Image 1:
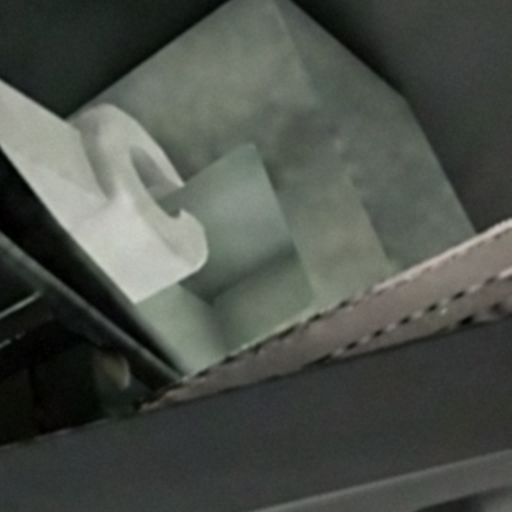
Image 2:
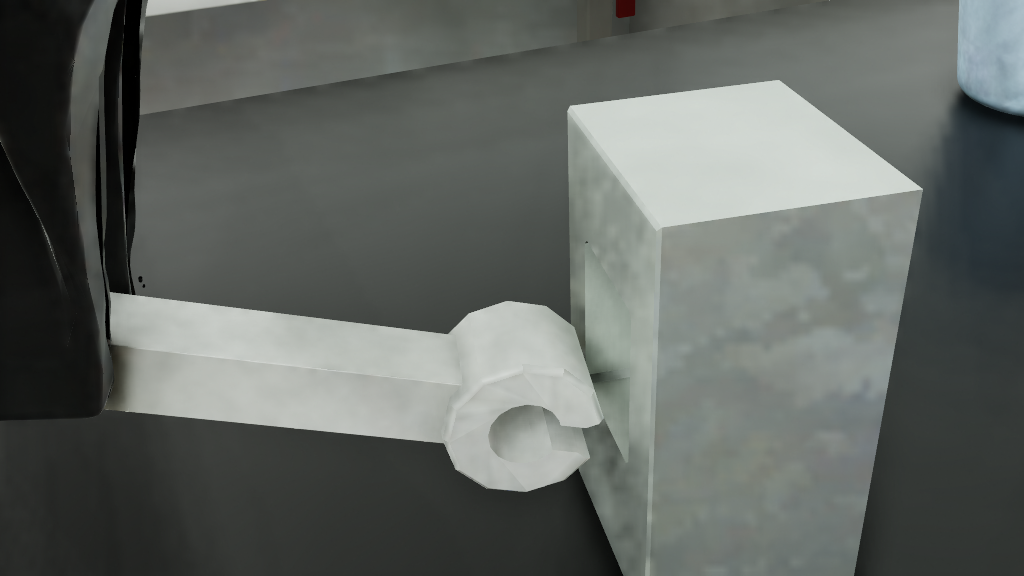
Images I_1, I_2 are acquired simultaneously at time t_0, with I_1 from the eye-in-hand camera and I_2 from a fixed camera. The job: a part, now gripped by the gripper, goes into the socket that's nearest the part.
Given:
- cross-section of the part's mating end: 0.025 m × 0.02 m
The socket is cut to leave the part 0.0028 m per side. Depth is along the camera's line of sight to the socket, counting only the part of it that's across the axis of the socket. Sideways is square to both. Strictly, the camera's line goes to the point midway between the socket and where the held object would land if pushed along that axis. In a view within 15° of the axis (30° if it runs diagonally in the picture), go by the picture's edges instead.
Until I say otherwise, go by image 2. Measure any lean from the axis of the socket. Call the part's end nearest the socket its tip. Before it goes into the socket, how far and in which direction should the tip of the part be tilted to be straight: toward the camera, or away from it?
6° toward the camera
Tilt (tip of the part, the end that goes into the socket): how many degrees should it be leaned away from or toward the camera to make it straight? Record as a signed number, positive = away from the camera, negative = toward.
-6°
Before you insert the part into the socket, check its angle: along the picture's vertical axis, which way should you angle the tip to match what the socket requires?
Up
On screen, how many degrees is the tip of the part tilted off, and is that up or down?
16°, down
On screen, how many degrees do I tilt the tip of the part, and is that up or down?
16°, up
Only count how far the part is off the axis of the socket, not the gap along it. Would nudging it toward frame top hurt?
No
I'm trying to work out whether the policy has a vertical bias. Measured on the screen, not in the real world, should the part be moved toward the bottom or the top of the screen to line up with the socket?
Top
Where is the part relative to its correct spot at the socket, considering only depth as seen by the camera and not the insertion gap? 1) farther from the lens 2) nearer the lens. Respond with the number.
2
